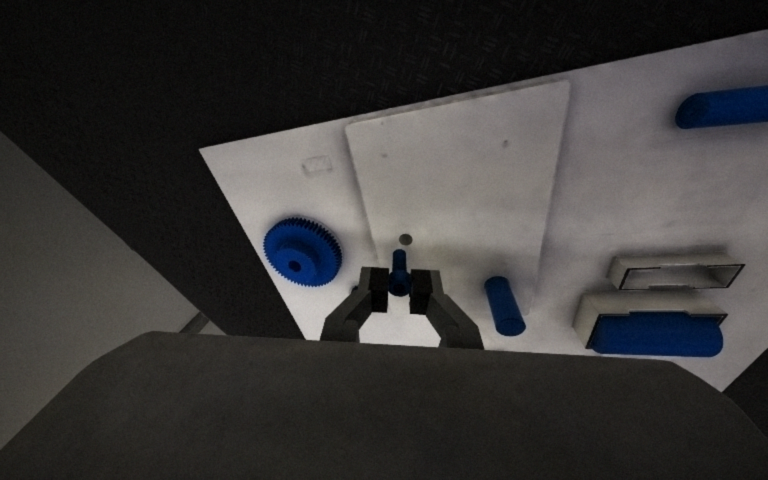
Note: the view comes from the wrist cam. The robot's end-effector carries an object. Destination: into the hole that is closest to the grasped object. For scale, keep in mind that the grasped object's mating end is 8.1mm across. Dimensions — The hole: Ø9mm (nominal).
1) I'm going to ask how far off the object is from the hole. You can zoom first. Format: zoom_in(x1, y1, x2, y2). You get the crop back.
zoom_in(350, 200, 450, 300)
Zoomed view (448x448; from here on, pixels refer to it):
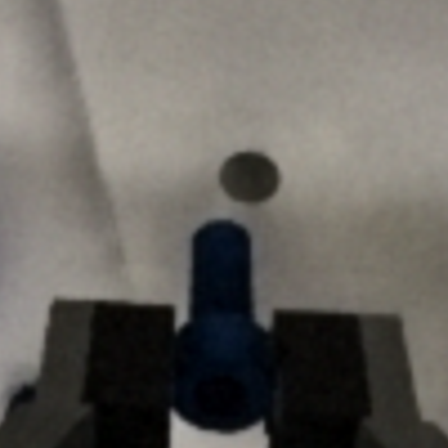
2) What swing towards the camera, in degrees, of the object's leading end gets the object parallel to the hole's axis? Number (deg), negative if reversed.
-3
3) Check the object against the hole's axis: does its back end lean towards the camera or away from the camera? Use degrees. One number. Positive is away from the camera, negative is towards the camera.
3
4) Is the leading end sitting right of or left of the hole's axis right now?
left
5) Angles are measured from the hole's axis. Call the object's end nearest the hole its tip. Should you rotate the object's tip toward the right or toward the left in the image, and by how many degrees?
Toward the right, 7°
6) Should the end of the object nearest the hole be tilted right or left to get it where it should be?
right
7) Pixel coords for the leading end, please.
(221, 242)
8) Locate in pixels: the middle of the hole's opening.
(249, 178)
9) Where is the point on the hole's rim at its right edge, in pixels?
(279, 183)
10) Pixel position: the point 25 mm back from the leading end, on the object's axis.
(221, 378)
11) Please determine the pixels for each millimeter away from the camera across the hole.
5.6
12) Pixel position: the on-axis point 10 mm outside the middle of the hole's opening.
(243, 216)
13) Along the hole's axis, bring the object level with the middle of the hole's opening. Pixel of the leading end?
(233, 178)
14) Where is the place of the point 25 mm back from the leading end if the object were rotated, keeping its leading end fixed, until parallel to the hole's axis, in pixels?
(198, 366)
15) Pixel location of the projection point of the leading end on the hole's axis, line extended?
(238, 242)
